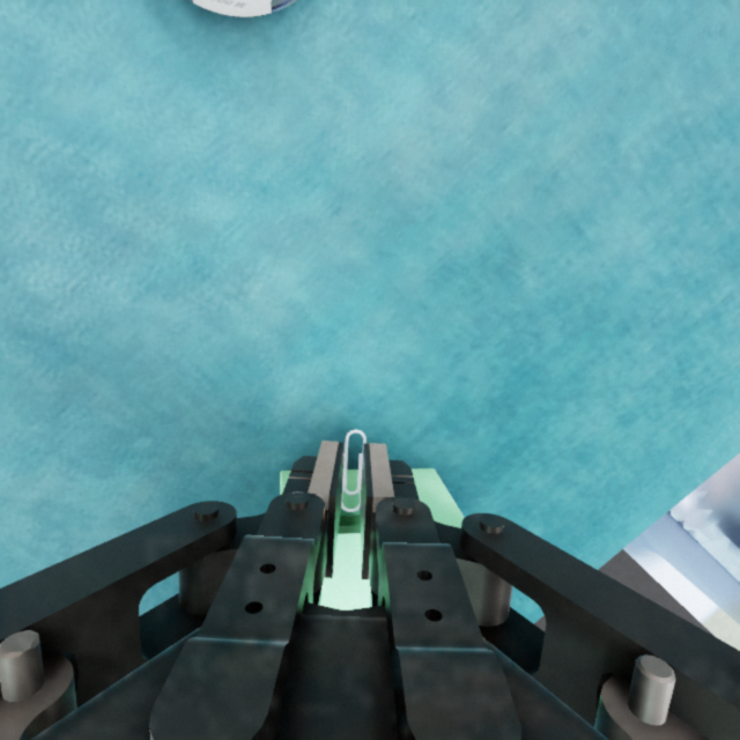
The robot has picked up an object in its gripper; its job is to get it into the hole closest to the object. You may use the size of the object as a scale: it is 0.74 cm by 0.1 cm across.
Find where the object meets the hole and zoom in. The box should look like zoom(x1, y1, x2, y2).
zoom(290, 390, 440, 540)
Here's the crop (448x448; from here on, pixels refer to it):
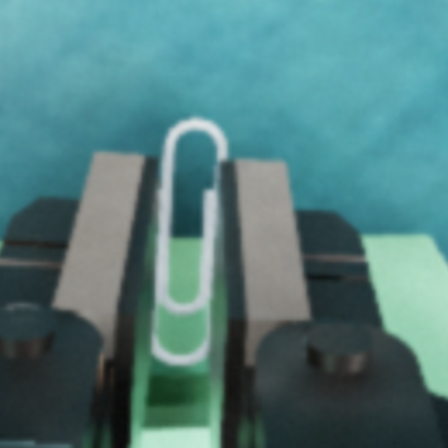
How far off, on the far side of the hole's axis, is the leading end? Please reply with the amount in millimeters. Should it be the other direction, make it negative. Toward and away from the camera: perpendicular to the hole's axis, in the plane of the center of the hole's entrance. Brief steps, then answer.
Leading end at (179, 364), hole at (181, 389)
Gap along the axis ≈ 0.6 mm
Pushed straight in, it lands at (179, 369)
Its miss has a component of 19.4 px away from the camera
Scale that way ≈ 5.19 px/mm
Offset = 19.4 / 5.19 = 3.7 mm
=> 3.7
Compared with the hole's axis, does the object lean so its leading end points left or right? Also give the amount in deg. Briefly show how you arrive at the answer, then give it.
Leading end at (179, 364)
20 mm back along its center line: (188, 191)
If it were straight, that would be at (190, 191)
The difference has a component of 1.9 px left
At about 9.78 px/mm, that's 1.9 / 9.78 = 0.2 mm
Its tail end leans asin(0.2 / 20) = 1° that way, so its leading end points right
=> 1 deg right
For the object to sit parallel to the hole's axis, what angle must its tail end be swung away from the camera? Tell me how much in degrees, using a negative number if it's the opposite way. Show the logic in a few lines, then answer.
Leading end at (179, 364)
20 mm back along its center line: (188, 191)
If it were straight, that would be at (190, 191)
The difference has a component of 0.8 px towards the camera
At about 4.14 px/mm, that's 0.8 / 4.14 = 0.2 mm
Its tail end leans asin(0.2 / 20) = 1° that way, so its leading end points away from the camera
=> 1
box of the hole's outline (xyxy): [120, 372, 244, 407]
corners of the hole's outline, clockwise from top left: (120, 375), (235, 372), (244, 403), (125, 407)
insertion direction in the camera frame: [-0.07, 0.96, 0.26]
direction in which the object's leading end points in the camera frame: [-0.06, 0.96, 0.27]
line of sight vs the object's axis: 59 deg
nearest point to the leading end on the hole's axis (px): (182, 384)
